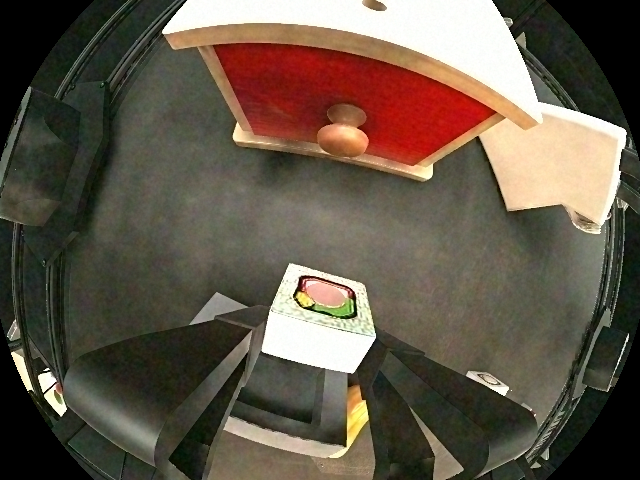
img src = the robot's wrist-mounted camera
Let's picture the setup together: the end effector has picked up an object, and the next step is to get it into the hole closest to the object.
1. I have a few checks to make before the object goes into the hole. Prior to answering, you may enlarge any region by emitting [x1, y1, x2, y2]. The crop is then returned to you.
[180, 240, 420, 480]
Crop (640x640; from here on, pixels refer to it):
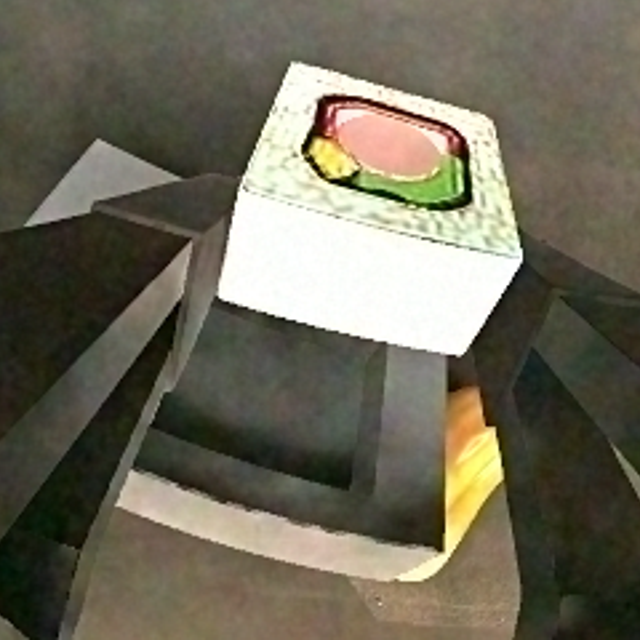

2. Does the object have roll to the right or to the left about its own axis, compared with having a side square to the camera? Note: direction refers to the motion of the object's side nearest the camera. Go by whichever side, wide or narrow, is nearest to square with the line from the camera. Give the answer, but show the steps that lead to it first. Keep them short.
Across its leading end, its midline runs from (244, 218) to (456, 273)
Square to the camera, that would run from (249, 207) to (456, 285)
So it's rolled about 9° to the right
So: Right

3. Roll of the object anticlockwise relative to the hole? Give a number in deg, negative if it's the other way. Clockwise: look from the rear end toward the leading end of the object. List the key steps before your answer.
Across its leading end, its midline runs from (244, 218) to (456, 273)
Matched to the hole, that would run from (245, 216) to (456, 274)
So it's rolled about 1° anticlockwise
So: 1

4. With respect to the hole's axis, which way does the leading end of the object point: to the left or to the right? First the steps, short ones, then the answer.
Leading end at (352, 248)
20 mm back along its center line: (388, 155)
If it were straight, that would be at (401, 160)
The difference has a component of 14.3 px to the left
At about 6.78 px/mm, that's 14.3 / 6.78 = 2.1 mm
Its rear end leans asin(2.1 / 20) = 6° that way, so its leading end points to the right
So: Right

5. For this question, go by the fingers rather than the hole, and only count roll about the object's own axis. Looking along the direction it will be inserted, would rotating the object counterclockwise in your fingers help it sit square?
Yes

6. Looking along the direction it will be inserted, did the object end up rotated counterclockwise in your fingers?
No

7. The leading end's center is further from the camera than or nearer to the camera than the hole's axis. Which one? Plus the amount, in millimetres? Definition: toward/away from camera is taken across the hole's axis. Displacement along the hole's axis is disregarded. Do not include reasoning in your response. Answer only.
Further, 9.2 mm

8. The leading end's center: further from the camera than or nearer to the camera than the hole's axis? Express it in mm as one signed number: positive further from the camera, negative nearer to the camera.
9.2
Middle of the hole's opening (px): (284, 376)
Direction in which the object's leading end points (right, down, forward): [-0.28, 0.90, 0.33]
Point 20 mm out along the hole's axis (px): (319, 319)
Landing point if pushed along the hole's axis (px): (298, 341)
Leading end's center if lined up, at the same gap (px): (339, 286)
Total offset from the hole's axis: 9.3 mm
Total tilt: 6°
